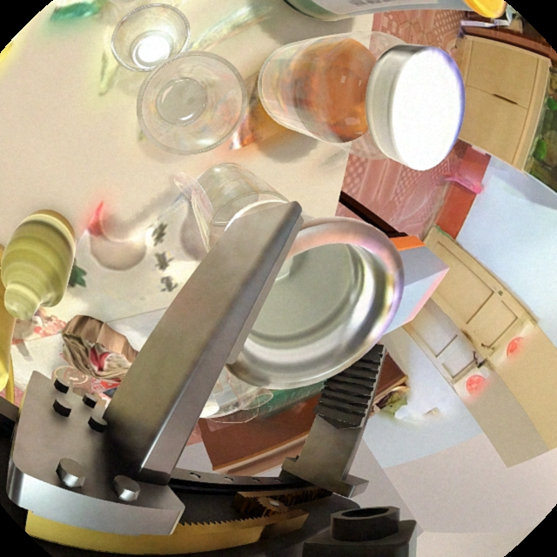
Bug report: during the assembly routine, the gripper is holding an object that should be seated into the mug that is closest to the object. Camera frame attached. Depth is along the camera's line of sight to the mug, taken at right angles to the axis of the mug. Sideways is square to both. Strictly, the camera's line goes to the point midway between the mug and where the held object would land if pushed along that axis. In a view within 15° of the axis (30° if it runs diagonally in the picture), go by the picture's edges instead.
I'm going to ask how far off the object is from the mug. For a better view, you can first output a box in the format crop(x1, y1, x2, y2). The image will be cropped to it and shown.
crop(110, 100, 430, 420)
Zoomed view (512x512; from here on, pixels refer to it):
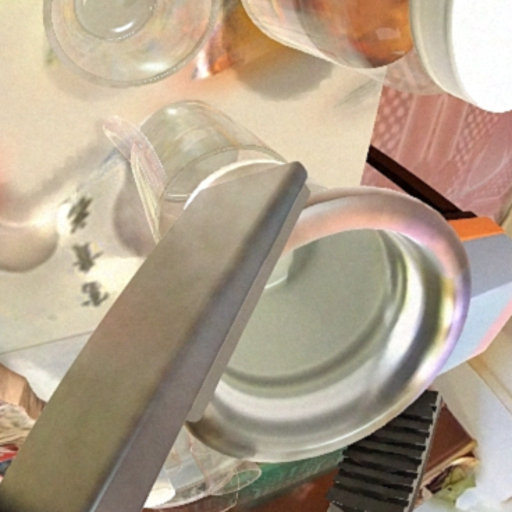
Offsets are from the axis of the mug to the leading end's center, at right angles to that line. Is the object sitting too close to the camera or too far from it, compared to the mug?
Too close
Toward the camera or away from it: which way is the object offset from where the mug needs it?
Toward
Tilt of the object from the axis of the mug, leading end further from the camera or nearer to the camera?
further
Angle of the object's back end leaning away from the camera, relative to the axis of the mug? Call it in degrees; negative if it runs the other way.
-14
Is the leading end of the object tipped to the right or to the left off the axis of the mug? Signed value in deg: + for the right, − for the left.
1
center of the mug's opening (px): [231, 218]
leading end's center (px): [252, 230]
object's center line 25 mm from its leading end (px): [274, 262]
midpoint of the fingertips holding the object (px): [353, 322]
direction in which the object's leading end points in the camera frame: [-0.31, -0.50, 0.81]
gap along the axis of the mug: 36.1 mm
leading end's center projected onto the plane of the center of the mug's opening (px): [219, 185]
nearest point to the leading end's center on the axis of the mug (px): [263, 265]
